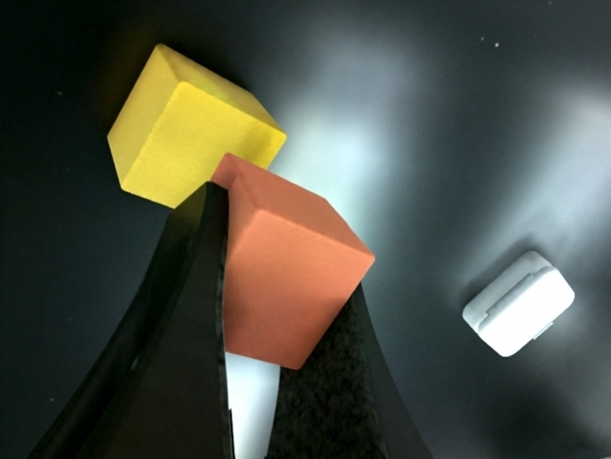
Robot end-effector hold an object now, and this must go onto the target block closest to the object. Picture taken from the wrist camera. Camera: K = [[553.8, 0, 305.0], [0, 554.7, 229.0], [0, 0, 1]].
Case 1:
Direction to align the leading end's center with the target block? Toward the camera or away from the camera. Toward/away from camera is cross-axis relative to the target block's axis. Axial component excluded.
toward
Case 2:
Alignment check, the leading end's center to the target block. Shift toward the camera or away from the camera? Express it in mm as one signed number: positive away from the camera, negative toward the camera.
-14.1
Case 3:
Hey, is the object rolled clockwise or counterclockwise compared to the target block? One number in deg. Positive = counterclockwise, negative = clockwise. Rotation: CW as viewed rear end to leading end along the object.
1
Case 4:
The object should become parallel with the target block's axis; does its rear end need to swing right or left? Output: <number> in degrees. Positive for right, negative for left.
0
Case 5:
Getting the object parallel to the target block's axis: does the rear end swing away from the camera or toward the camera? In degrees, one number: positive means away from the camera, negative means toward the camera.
6
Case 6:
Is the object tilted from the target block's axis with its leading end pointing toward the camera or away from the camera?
away
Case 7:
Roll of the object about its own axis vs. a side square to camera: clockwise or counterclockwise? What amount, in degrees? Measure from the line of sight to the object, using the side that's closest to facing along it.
counterclockwise, 35°
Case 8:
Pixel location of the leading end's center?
(246, 230)
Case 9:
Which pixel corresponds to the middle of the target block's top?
(207, 161)
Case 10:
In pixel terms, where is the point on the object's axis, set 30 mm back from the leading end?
(281, 292)
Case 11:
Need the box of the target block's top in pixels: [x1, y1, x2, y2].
[118, 77, 290, 229]
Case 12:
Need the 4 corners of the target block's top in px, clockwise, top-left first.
(181, 77), (290, 135), (228, 229), (118, 189)
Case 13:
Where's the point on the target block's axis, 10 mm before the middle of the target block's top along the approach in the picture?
(216, 178)
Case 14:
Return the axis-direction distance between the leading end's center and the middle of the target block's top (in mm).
17.4 mm
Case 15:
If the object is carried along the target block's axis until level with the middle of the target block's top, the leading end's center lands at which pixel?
(228, 197)
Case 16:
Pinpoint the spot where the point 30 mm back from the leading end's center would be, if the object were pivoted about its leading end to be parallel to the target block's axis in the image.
(286, 301)
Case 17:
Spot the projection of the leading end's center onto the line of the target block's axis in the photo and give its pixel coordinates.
(224, 192)
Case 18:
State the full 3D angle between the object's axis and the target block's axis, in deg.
6°
